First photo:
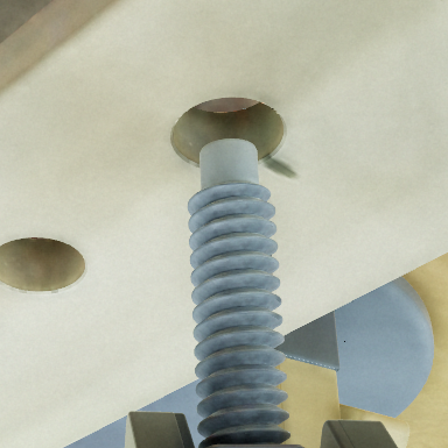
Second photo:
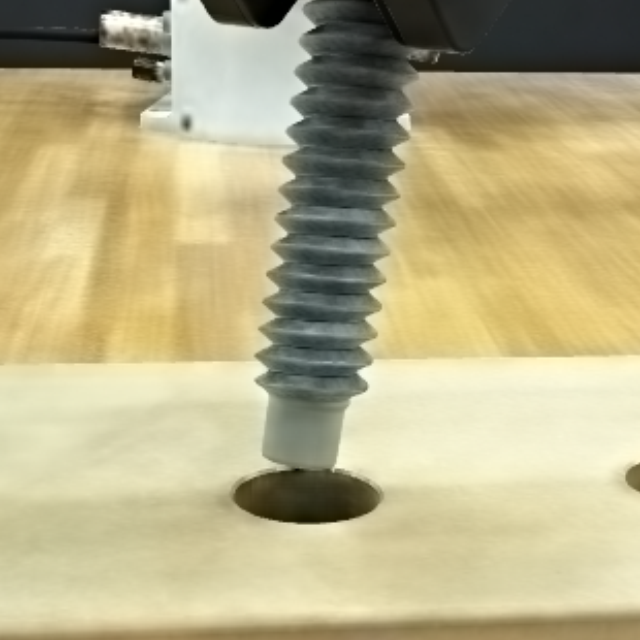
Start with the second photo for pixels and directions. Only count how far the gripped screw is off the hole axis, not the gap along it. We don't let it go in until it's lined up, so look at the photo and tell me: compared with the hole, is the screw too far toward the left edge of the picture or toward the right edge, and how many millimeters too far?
Toward the left edge, 0.9 mm
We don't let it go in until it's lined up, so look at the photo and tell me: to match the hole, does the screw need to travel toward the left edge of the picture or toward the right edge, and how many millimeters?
Toward the right edge, 0.9 mm
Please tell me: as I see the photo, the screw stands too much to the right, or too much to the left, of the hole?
Too much to the left
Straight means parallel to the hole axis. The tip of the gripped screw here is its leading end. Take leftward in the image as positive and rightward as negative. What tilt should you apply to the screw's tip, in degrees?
-8.2°
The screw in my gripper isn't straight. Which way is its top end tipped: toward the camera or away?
Away from the camera.
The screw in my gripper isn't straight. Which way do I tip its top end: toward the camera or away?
Toward the camera.
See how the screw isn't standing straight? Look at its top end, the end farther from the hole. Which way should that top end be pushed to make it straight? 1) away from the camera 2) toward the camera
2
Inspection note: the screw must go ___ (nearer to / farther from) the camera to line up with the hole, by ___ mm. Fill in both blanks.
Farther from, 1.5 mm
